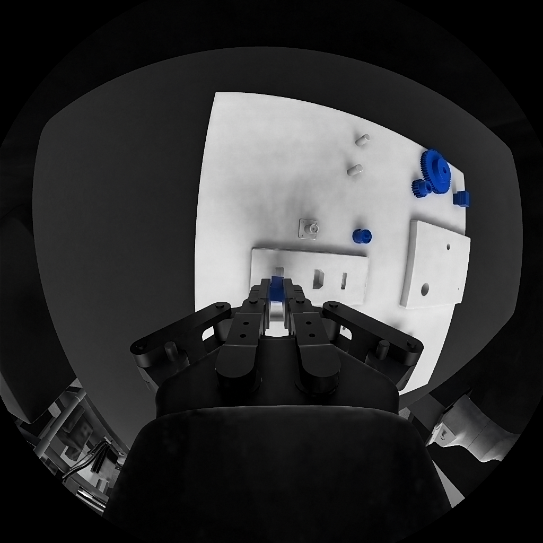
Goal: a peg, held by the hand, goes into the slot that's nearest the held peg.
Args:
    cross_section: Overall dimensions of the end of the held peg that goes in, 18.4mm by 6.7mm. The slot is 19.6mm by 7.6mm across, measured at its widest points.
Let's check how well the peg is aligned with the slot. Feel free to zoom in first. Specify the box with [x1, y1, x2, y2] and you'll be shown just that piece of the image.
[240, 240, 340, 340]
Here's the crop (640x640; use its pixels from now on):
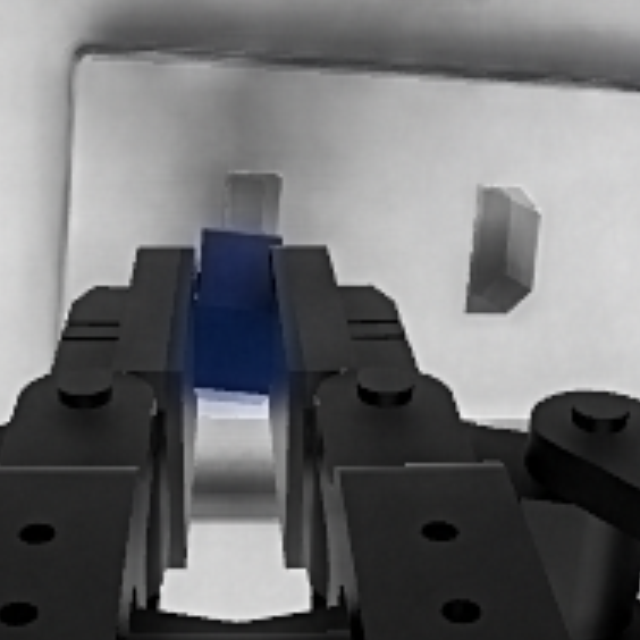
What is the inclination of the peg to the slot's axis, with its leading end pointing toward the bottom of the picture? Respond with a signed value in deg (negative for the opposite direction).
+1
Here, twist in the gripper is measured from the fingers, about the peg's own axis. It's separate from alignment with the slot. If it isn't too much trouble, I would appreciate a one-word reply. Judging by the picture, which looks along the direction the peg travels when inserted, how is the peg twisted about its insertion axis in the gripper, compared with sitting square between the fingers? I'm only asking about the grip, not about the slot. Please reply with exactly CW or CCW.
CW
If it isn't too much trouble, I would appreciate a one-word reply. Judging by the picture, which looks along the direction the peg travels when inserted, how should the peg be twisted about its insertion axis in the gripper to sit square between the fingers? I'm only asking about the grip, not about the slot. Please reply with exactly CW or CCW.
CCW
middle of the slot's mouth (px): (249, 243)
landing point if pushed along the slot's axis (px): (223, 285)
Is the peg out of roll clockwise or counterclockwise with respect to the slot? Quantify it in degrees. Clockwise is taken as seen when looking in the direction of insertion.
2° clockwise
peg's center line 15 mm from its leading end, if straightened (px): (254, 327)
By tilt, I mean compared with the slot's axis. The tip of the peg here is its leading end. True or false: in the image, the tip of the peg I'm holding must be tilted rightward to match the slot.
False
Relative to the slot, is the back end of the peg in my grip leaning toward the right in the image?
No
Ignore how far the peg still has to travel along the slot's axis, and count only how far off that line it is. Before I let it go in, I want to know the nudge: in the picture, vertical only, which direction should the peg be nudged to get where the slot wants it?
Up
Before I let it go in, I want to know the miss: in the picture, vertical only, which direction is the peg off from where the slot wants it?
Down
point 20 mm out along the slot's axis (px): (280, 276)
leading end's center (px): (232, 298)
